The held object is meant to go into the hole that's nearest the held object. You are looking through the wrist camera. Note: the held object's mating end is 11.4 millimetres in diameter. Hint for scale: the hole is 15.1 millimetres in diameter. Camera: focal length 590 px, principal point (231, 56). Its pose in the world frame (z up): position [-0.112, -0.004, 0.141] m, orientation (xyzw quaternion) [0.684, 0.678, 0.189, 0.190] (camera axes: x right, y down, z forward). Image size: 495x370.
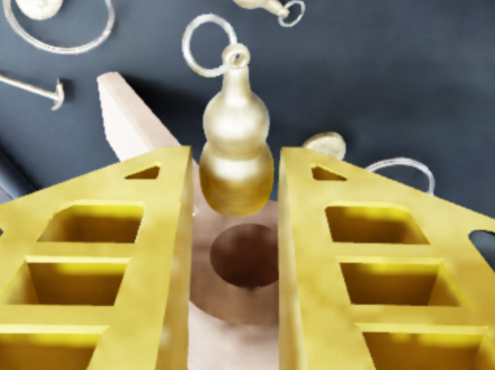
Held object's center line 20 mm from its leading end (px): (236, 89)
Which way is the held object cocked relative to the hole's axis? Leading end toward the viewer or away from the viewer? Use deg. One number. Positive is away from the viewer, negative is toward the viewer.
-1.4
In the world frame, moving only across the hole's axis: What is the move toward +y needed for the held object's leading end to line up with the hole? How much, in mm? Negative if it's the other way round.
2.5
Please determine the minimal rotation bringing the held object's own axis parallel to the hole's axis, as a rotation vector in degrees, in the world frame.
[0, 1, 0]
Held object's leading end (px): (236, 196)
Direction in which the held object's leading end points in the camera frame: [0.01, 0.87, 0.50]
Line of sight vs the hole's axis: 40.3 degrees
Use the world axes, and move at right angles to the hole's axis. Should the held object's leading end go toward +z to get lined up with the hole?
No
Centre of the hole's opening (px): (250, 254)
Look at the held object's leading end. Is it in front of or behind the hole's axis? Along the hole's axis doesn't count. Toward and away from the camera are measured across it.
In front
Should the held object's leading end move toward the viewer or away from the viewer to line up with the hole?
Away
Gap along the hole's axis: 22.3 mm
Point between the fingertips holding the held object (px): (236, 165)
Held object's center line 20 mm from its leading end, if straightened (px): (236, 91)
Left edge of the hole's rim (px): (209, 253)
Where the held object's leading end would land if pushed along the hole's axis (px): (237, 288)
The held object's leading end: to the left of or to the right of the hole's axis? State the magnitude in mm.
2.4 mm left
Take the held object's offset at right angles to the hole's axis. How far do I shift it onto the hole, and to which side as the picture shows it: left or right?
2.4 mm to the right
